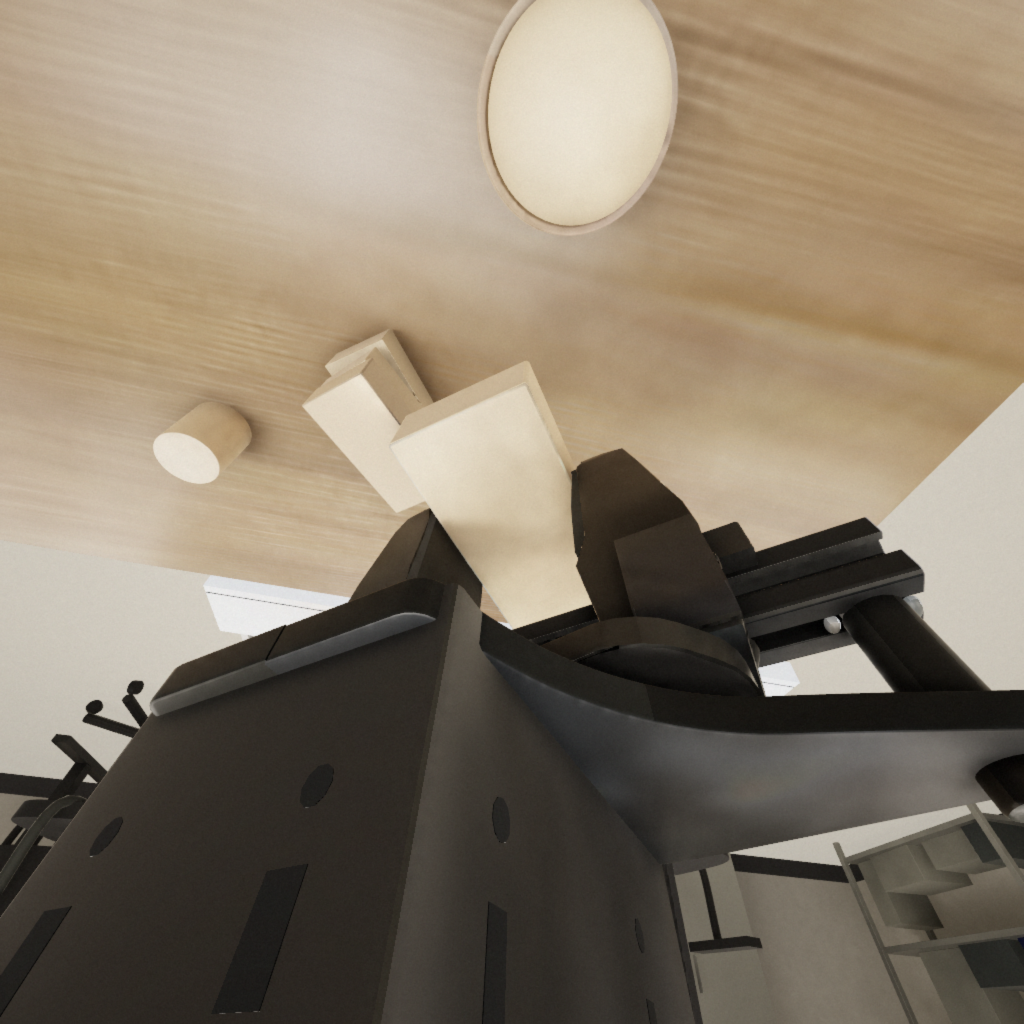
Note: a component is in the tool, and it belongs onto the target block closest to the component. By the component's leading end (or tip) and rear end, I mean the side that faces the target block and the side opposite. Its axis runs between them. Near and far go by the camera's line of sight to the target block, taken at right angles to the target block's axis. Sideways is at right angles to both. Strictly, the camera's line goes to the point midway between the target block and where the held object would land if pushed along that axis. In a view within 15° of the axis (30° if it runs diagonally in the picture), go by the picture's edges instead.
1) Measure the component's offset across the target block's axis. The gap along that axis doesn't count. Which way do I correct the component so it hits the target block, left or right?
left
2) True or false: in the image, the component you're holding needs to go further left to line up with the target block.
True
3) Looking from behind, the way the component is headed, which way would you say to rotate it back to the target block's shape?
Counterclockwise.
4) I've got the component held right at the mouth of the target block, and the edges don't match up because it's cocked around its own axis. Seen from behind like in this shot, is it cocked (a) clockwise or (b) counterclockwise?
a
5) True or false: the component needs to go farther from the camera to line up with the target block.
True
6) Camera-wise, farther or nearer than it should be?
Nearer
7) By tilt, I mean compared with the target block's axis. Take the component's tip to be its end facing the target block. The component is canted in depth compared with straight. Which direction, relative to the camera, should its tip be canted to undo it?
Toward the camera
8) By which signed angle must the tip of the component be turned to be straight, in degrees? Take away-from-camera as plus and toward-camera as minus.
-5°
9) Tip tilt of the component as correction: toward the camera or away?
As correction, the tip should be tilted 5° toward the camera.
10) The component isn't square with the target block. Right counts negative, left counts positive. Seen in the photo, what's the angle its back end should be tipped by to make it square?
-2°
